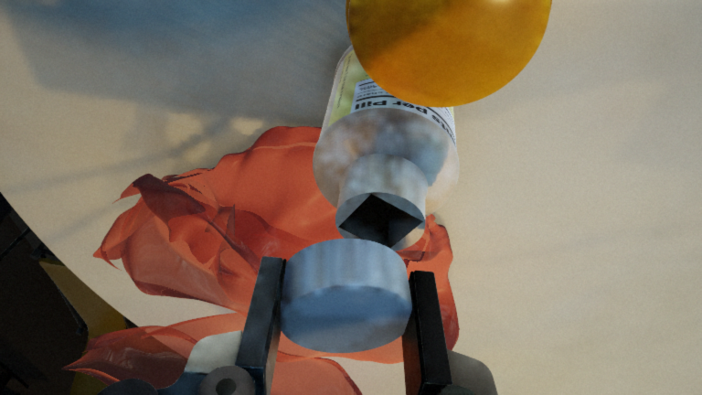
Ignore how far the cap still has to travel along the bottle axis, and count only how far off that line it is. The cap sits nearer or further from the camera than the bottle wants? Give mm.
Further, 2.9 mm.
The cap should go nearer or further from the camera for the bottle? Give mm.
Nearer, 2.9 mm.
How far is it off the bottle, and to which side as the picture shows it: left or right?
9.5 mm to the left
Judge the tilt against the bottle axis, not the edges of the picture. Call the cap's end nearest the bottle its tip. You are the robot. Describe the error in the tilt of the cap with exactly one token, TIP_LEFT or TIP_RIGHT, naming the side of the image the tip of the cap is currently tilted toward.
TIP_LEFT
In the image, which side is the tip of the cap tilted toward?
Left
